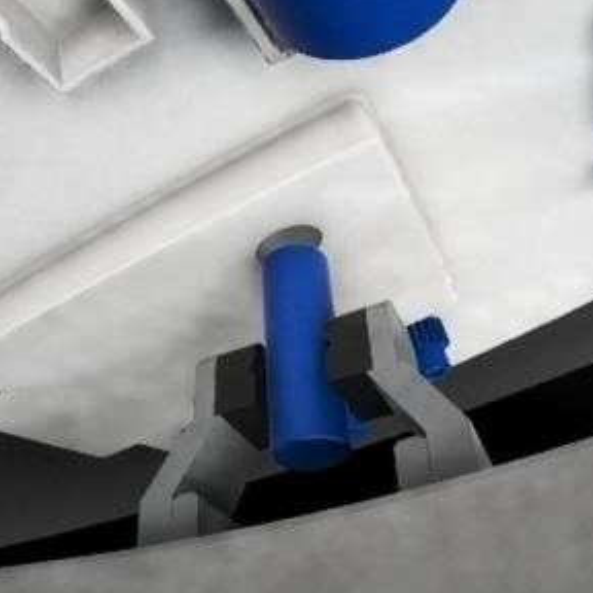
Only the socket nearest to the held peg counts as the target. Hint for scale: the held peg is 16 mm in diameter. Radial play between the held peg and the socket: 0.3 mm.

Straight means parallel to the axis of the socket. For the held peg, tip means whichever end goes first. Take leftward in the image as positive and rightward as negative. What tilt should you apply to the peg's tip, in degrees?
11°
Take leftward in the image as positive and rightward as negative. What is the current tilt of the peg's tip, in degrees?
-11°
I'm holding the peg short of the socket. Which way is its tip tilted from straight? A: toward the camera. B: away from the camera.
B
